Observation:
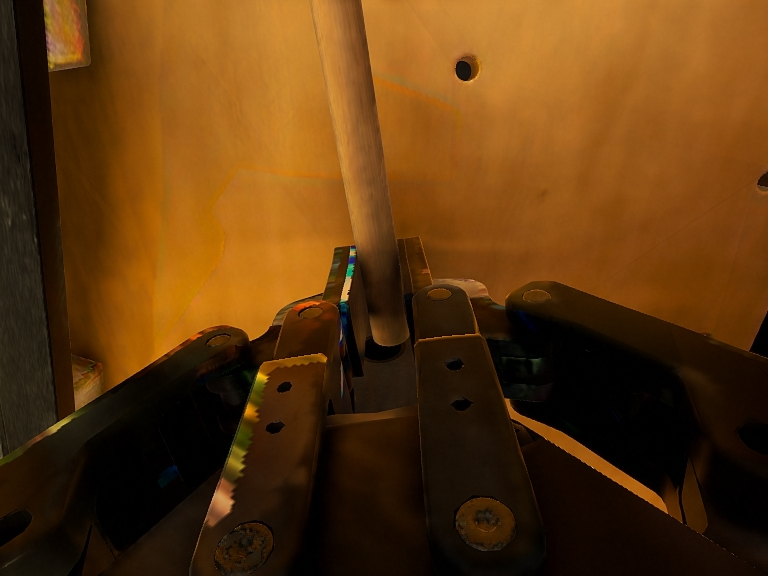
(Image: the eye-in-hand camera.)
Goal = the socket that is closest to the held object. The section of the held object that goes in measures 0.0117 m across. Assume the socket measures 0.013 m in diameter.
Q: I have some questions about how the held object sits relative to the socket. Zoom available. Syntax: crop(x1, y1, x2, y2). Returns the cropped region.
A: crop(340, 240, 520, 420)
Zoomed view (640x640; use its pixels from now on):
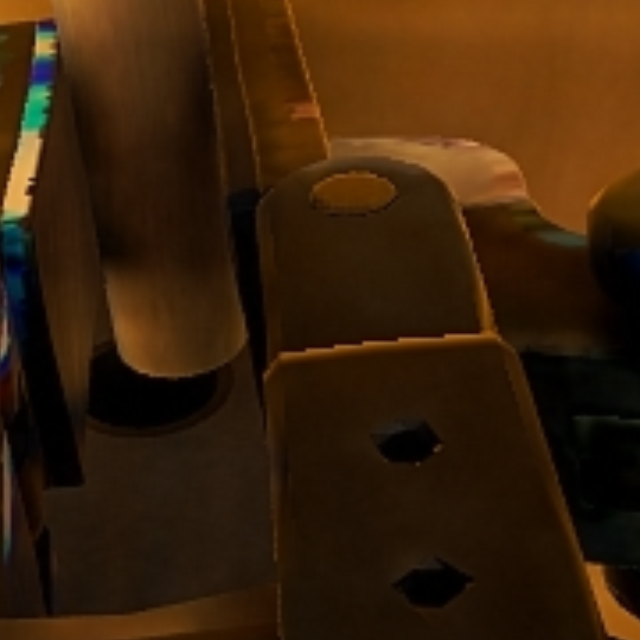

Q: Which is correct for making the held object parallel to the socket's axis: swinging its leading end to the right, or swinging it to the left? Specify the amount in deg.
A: Left, 3°

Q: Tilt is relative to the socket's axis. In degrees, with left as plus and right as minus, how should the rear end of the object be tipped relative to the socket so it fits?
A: -3°
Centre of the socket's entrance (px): (146,382)
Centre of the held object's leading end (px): (183,343)
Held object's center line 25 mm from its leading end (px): (140,87)
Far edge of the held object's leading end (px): (179,308)
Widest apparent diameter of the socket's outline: 145 px
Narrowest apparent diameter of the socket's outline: 87 px
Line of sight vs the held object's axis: 57°
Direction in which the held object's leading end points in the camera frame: [0.15, 0.88, 0.46]
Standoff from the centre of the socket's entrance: 3.8 mm
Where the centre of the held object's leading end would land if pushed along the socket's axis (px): (187,378)
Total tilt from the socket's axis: 4°
